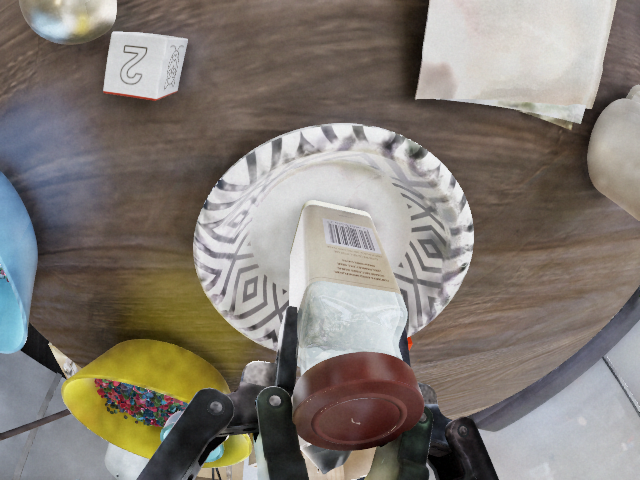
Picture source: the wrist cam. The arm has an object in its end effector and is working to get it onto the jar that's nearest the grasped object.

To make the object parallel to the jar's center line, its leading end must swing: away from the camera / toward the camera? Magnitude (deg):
7.1° toward

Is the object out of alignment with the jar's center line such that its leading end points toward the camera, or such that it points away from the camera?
Away

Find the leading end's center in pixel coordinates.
[355, 393]

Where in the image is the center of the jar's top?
[353, 379]

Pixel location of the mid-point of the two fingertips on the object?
[343, 324]

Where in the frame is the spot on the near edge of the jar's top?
[348, 348]

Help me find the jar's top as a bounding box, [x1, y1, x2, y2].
[300, 347, 405, 404]

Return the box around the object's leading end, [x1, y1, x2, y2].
[292, 351, 415, 425]

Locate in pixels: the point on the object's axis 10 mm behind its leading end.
[358, 416]

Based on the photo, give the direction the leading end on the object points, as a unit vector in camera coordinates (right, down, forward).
[-0.04, -0.43, 0.90]

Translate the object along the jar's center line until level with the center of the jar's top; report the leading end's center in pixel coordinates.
[353, 379]
